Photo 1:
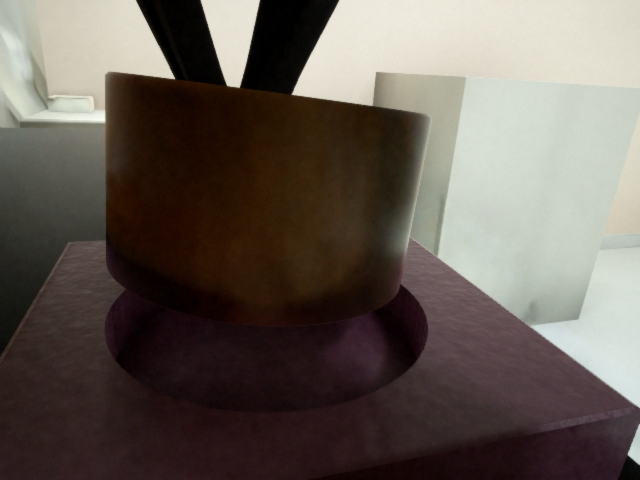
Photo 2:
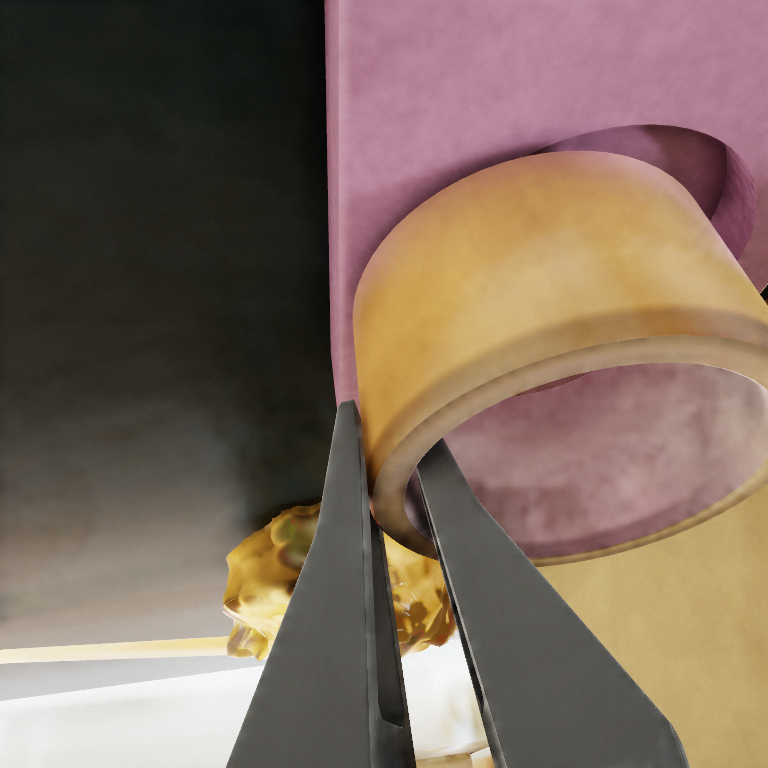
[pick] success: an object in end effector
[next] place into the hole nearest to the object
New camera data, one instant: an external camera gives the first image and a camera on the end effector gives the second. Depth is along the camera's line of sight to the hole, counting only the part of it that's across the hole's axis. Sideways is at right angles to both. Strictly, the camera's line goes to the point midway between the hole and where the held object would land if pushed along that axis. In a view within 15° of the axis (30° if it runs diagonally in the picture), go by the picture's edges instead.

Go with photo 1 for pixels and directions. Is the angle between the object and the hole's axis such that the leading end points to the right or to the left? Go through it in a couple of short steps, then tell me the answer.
Leading end at (260, 260)
30 mm back along its center line: (269, 160)
If it were straight, that would be at (261, 160)
The difference has a component of 8.2 px to the right
At about 3.62 px/mm, that's 8.2 / 3.62 = 2.3 mm
Its back end leans asin(2.3 / 30) = 4° that way, so its leading end points to the left
=> left

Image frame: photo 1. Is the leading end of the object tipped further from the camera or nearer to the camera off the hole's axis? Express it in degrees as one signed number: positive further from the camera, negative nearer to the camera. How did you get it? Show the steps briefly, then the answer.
Leading end at (260, 260)
30 mm back along its center line: (269, 160)
If it were straight, that would be at (261, 160)
The difference has a component of 1.2 px further from the camera
At about 0.68 px/mm, that's 1.2 / 0.68 = 1.8 mm
Its back end leans asin(1.8 / 30) = 3° that way, so its leading end points nearer to the camera
=> -3

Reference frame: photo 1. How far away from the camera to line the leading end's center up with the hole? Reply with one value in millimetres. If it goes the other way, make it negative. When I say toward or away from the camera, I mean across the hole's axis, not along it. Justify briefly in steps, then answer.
Photo 1: leading end at (260, 260), hole at (272, 304)
Photo 2: leading end at (525, 308), hole at (574, 279)
Let g be the gap along the axis, d the offset away from photo 1's camera, and s the offset to the right in photo 1
s ≈ -3.8 mm
In photo 1 it looks 13.0 mm out along the axis: 0.88 g + 0.48 d + 0.01 s = 13.0
In photo 2 it looks 1.9 mm out along the axis: 0.79 g - 0.41 d - 0.45 s = 1.9
Solving: g = 7.3 mm, d = 13.7 mm
=> -13.7

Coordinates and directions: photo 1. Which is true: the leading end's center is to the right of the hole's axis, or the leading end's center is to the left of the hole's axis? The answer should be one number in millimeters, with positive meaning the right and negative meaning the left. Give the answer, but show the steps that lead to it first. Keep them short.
Leading end at (260, 260), hole at (272, 304)
Gap along the axis ≈ 7.3 mm
Pushed straight in, it lands at (260, 282)
Its miss has a component of 13.0 px to the left
Scale that way ≈ 3.46 px/mm
Offset = 13.0 / 3.46 = 3.8 mm
=> -3.8
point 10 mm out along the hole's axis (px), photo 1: (273, 271)
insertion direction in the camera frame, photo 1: [-0.06, 0.94, 0.35]
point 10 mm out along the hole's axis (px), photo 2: (586, 310)
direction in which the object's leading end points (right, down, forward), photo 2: [-0.09, -0.78, 0.62]
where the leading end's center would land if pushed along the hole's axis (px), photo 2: (518, 286)

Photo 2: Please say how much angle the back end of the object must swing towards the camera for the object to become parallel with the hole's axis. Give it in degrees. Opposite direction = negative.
-6

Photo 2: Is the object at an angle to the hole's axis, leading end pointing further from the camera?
yes
